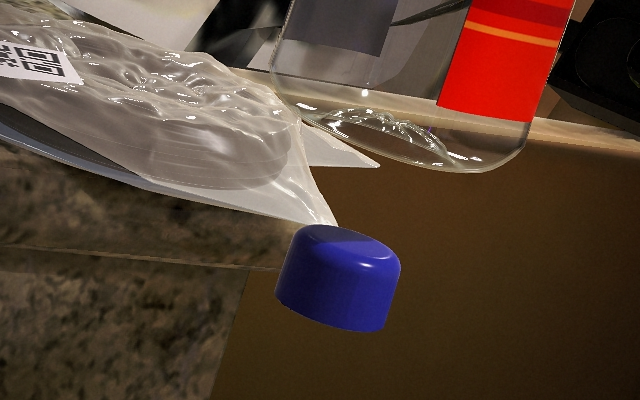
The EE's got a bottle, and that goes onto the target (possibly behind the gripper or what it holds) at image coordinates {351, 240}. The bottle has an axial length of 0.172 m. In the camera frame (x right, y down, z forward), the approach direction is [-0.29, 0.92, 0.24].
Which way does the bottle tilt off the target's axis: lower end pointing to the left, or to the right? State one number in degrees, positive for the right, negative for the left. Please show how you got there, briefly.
Lower end at x=384, y=143
30 mm back along its center line: x=420, y=37
If it were straight, that would be at x=418, y=37
The difference has a component of 1.7 px to the right
At about 3.79 px/mm, that's 1.7 / 3.79 = 0.4 mm
Its tail end leans asin(0.4 / 30) = 1° that way, so its lower end points to the left
Answer: -1
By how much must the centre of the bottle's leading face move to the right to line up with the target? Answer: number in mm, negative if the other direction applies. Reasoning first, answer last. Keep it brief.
Lower end at x=384, y=143, target at x=351, y=240
Gap along the axis ≈ 28.1 mm
Pushed straight on, it lands at x=352, y=240
Its miss has a component of 1.5 px to the right
Scale that way ≈ 3.71 px/mm
Offset = 1.5 / 3.71 = 0.4 mm
Answer: -0.4
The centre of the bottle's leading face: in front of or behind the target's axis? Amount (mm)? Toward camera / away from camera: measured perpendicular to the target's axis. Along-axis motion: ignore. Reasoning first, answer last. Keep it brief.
Lower end at x=384, y=143, target at x=351, y=240
Gap along the axis ≈ 28.1 mm
Pushed straight on, it lands at x=352, y=240
Its miss has a component of 0.6 px away from the viewer
Scale that way ≈ 0.95 px/mm
Offset = 0.6 / 0.95 = 0.6 mm
Answer: behind, 0.6 mm
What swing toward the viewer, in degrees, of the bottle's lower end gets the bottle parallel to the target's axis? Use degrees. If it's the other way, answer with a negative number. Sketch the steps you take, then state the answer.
If it were straight, the bottle would be seen about 78° from end-on
It's seen about 82° from end-on
Its tail end leans 82 - 78 = 4° away from the viewer, so its lower end points toward the viewer
Answer: -4
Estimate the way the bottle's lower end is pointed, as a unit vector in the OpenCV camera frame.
[-0.32, 0.93, 0.17]
